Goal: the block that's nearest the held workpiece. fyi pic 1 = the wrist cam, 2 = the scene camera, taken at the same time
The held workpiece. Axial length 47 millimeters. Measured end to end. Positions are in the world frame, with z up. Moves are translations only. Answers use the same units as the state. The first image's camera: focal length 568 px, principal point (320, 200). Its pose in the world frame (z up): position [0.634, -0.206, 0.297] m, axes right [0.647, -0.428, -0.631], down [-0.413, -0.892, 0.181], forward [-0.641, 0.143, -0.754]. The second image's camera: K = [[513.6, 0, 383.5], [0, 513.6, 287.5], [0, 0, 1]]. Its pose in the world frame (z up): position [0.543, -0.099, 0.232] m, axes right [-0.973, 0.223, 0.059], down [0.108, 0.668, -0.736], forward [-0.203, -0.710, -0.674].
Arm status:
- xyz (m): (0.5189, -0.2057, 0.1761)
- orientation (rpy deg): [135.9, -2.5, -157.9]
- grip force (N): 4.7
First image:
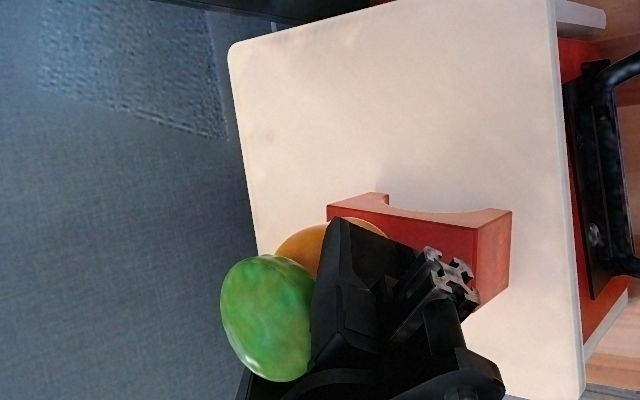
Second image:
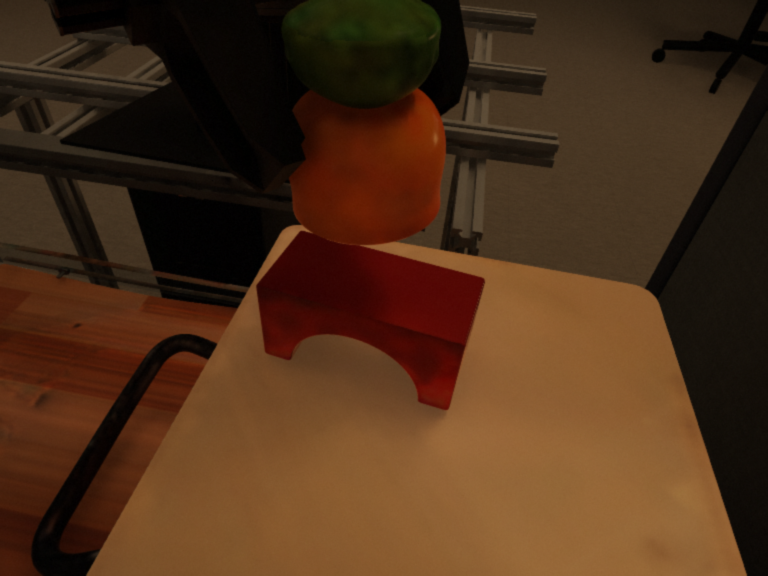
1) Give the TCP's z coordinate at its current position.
0.1761
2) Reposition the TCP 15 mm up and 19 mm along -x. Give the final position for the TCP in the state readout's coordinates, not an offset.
(0.4999, -0.2057, 0.1911)
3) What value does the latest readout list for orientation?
[135.9, -2.5, -157.9]
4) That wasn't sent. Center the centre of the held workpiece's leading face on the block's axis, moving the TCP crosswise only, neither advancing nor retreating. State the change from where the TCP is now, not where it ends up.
(-0.0029, 0.0003, 0.0000)
